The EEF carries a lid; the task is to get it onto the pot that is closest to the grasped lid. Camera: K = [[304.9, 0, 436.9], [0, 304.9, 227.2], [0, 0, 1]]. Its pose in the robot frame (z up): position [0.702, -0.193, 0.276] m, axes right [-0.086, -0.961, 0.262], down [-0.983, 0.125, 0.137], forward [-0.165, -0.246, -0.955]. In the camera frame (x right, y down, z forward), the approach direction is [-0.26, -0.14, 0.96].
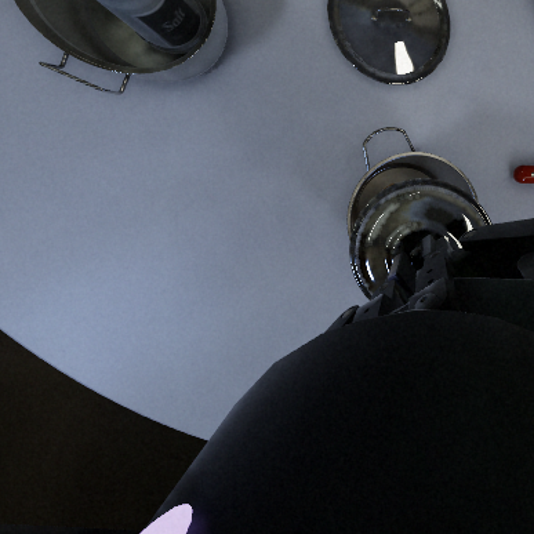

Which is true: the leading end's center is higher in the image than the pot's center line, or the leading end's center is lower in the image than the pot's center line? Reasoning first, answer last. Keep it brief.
Leading end at (423, 253), pot at (417, 221)
Gap along the axis ≈ 19.1 mm
Pushed straight on, it lands at (417, 247)
Its miss has a component of 25.9 px down in the image
Scale that way ≈ 1.41 px/mm
Offset = 25.9 / 1.41 = 18.4 mm
So: lower
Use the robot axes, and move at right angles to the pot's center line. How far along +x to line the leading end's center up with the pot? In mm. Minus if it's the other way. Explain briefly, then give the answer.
Move right ≈ 0.3 mm, along [-0.09, -1.00, 0.00]
Move down in the image ≈ -18.4 mm, along [-1.00, 0.09, 0.00]
x: 0.3 × -0.09 + -18.4 × -1.0 = 18.4 mm
So: 18.4
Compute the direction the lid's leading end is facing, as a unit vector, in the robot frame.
[-0.03, -0.27, -0.96]
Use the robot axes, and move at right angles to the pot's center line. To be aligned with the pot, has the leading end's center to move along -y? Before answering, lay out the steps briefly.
Move right ≈ 0.3 mm, along [-0.09, -1.00, 0.00]
Move down in the image ≈ -18.4 mm, along [-1.00, 0.09, 0.00]
y: 0.3 × -1.0 + -18.4 × 0.09 = -2.0 mm
So: yes
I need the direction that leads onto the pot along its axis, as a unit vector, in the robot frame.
[0.00, 0.00, -1.00]
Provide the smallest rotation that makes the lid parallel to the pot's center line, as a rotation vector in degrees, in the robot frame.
[16, -2, 0]
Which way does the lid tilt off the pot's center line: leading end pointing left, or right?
right
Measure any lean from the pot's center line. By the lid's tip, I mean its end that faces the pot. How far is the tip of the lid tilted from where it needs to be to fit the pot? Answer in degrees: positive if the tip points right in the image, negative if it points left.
+16°
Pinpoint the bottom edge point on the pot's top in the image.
(418, 287)
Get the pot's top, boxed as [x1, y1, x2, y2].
[346, 151, 481, 287]
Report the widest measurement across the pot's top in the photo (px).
137
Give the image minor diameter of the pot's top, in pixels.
133
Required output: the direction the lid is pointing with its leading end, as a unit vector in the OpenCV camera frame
[0.01, -0.14, 0.99]
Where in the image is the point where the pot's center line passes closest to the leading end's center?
(423, 225)
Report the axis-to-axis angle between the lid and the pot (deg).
16
